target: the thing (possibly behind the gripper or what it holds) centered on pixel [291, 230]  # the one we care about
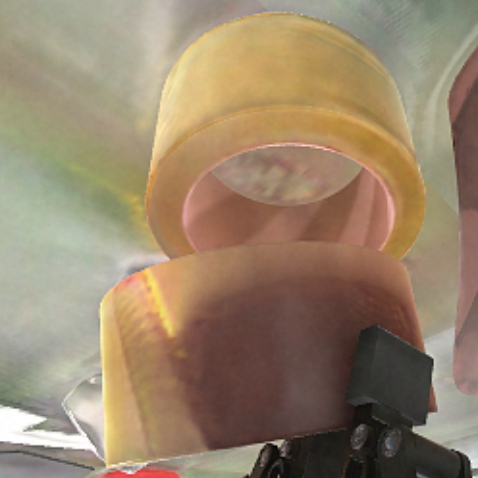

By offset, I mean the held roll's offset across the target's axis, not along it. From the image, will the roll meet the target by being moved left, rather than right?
No
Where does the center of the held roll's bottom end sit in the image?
(264, 304)
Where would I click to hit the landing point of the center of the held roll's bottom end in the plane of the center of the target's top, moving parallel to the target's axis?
(263, 223)
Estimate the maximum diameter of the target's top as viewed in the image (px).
280
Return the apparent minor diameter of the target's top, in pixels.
195
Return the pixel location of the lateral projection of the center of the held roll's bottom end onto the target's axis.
(296, 310)
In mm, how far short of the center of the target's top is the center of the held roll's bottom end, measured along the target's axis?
37.0 mm
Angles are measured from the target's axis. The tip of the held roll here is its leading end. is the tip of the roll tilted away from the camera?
no
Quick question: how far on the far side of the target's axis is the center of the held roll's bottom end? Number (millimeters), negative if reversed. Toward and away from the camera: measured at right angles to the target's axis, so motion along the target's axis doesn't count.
-4.6
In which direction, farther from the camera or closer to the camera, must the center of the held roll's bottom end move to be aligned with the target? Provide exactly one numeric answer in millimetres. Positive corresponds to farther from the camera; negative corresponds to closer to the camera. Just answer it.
4.6
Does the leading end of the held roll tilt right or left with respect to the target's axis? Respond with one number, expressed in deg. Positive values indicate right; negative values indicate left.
-5
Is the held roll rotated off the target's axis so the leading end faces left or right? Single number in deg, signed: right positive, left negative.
-5
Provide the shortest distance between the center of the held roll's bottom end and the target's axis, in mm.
11.8
